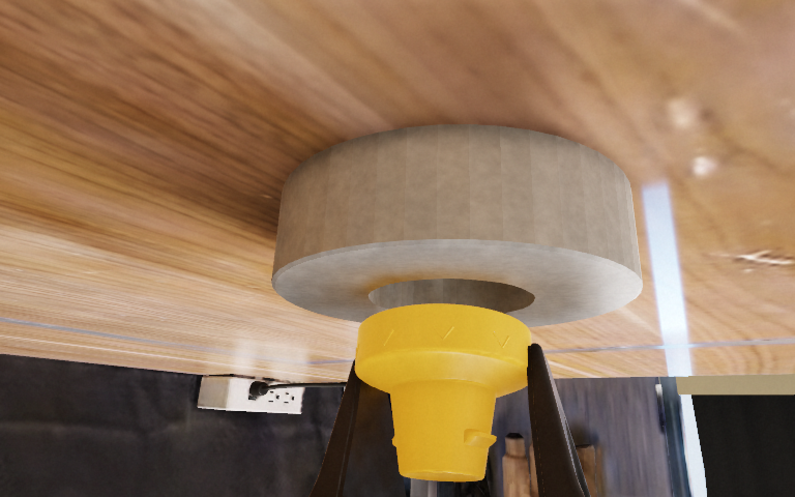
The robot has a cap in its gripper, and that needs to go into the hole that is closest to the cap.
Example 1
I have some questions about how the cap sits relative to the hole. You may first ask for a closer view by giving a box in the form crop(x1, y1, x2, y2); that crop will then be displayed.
crop(260, 157, 600, 497)
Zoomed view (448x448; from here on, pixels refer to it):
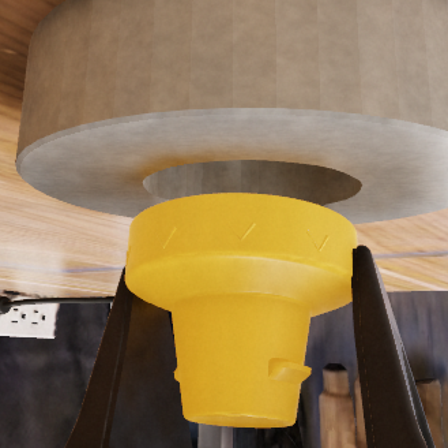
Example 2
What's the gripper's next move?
Swing the cap's rear end 10.4° further from the camera, pivoting on its leading end. Move the cap 1.7 mm to the right and 11.0 mm further from the camera. Then slide it straight in.
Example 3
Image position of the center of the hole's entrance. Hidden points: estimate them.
[250, 188]
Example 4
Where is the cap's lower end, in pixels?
[241, 236]
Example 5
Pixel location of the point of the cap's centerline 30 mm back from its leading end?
[239, 417]
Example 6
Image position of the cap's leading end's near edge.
[240, 192]
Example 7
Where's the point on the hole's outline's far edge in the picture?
[249, 210]
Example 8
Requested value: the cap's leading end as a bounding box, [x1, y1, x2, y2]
[129, 192, 356, 269]
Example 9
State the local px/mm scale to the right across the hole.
5.0
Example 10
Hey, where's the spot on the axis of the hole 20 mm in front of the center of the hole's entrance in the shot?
[250, 291]
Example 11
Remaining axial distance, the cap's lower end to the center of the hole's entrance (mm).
11.4 mm
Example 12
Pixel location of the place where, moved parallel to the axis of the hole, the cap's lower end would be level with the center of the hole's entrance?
[241, 175]
